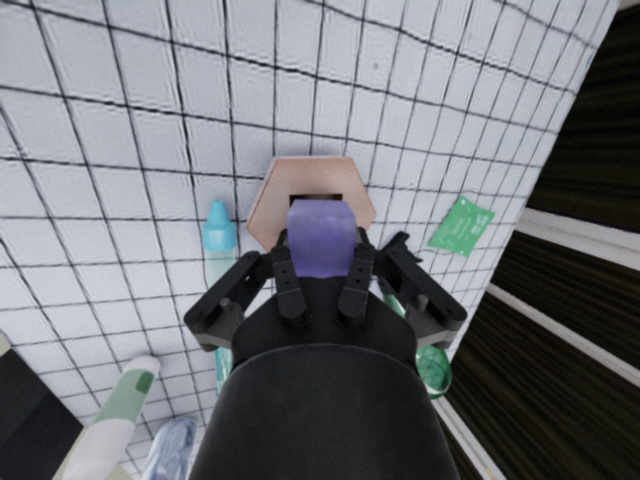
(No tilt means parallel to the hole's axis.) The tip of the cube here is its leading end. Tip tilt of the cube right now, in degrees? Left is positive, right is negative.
-17°
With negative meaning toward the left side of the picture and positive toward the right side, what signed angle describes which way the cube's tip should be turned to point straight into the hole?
-17°
